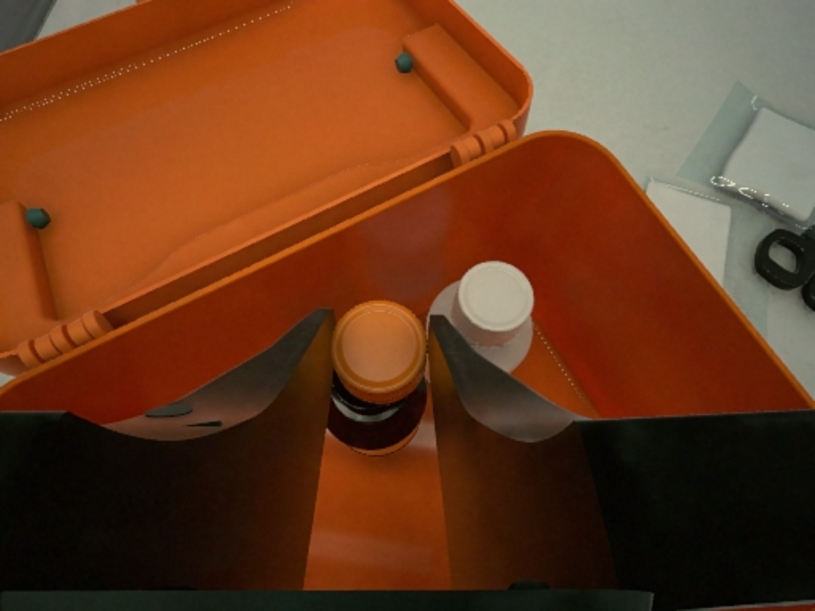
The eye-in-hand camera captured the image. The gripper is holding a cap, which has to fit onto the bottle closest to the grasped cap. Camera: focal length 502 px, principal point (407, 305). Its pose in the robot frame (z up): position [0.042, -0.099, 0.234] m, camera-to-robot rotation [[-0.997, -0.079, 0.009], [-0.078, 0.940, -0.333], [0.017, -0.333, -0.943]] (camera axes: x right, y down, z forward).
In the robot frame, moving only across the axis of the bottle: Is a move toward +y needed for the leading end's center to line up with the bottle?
yes

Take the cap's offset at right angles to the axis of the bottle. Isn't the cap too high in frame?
Yes

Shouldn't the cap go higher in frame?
No

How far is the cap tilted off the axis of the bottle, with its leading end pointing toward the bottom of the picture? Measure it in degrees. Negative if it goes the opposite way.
-1

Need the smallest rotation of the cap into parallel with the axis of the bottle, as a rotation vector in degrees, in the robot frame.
[1, 0, 0]

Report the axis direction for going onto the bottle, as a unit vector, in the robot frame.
[0.00, 0.00, -1.00]

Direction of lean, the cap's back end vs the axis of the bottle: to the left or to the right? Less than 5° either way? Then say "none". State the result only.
none

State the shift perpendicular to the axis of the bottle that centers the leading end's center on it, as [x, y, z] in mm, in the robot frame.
[4.9, 3.4, 0.0]
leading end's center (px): (380, 357)
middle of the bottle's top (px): (366, 375)
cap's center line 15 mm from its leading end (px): (379, 346)
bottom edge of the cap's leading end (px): (380, 403)
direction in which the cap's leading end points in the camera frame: [-0.01, 0.32, 0.95]
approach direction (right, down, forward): [-0.02, 0.33, 0.94]

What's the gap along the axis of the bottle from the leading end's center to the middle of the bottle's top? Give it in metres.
Hard to tell when looking along the axis: roughly 0.0050 to 0.0240 m. A look from the side would settle it.
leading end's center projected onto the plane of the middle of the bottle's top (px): (382, 366)
